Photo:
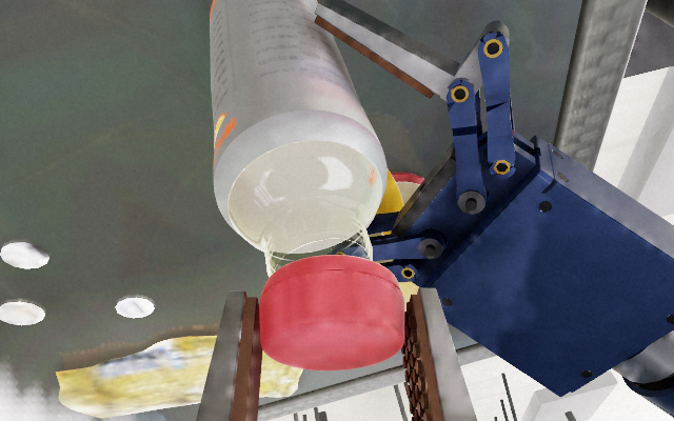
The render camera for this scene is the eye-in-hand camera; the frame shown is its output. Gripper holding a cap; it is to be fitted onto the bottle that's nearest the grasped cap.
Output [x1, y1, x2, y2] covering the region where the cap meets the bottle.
[210, 220, 410, 420]
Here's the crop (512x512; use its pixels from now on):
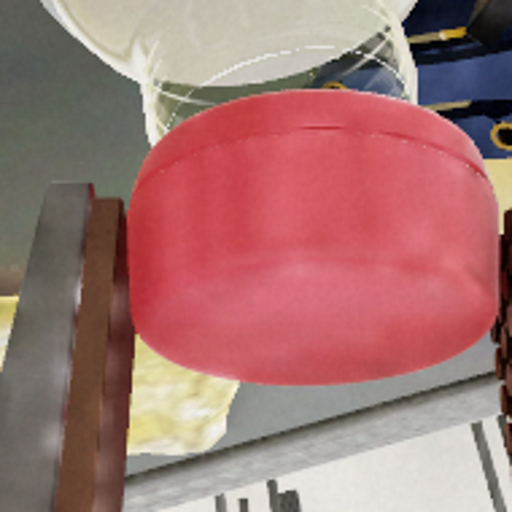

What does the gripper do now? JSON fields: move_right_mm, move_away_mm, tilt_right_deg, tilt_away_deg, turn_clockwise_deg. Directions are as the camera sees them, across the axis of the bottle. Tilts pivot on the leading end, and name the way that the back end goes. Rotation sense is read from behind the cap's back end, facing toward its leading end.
{"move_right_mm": -1.4, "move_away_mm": -0.1, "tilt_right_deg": 10, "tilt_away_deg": -6, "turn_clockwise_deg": 0}

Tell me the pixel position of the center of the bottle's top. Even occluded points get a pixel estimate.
(290, 134)

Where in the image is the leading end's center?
(312, 171)

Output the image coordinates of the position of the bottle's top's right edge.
(418, 103)

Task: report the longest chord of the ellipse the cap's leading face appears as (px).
341 px

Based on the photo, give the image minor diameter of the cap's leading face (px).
161 px

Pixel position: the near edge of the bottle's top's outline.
(270, 51)

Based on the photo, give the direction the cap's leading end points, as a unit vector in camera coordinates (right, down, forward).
[-0.03, -0.80, 0.60]

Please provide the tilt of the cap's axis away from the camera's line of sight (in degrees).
62 deg

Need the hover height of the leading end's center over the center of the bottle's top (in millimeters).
5.6 mm

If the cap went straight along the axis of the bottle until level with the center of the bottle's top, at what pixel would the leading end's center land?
(302, 131)
